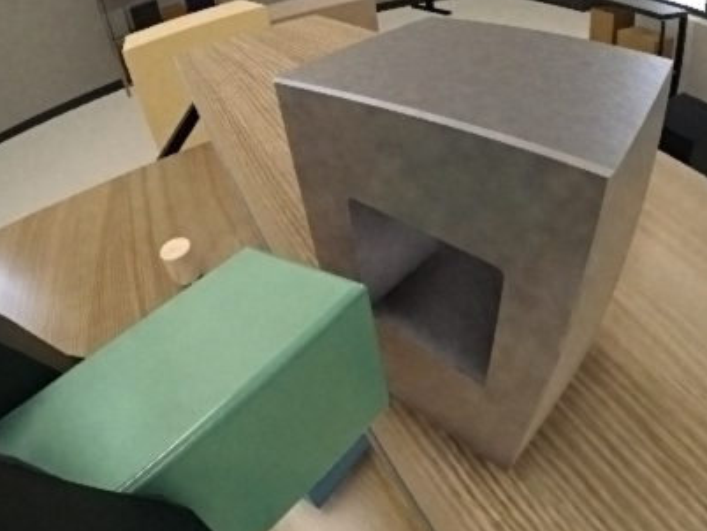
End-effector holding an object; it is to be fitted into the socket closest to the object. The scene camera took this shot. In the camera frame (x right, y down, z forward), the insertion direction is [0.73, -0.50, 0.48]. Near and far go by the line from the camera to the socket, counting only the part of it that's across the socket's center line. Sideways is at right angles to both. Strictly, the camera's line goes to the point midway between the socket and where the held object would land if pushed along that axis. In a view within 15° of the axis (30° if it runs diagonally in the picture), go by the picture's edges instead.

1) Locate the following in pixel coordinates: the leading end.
(319, 322)

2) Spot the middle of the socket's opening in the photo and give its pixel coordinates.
(419, 296)

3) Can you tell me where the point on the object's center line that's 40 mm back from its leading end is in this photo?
(156, 462)

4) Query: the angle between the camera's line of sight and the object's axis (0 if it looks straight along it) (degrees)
62.8°

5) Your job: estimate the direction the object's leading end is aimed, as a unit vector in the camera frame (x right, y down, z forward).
[0.64, -0.46, 0.61]

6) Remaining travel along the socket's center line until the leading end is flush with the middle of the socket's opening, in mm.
14 mm

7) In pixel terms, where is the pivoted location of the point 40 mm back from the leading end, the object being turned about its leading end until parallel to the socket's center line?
(150, 450)

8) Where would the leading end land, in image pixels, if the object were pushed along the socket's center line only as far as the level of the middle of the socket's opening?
(370, 280)

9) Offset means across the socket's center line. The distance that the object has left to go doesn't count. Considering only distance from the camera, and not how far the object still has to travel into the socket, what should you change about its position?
Move it closer to the camera

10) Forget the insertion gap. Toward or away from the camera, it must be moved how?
Toward the camera

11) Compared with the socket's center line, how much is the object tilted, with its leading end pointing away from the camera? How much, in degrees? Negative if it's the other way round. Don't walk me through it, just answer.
8.9

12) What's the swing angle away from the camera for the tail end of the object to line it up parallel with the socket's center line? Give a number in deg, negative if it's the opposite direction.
8.9

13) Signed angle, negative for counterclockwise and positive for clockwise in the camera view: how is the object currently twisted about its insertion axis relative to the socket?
-8.2°

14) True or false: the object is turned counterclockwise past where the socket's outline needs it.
True
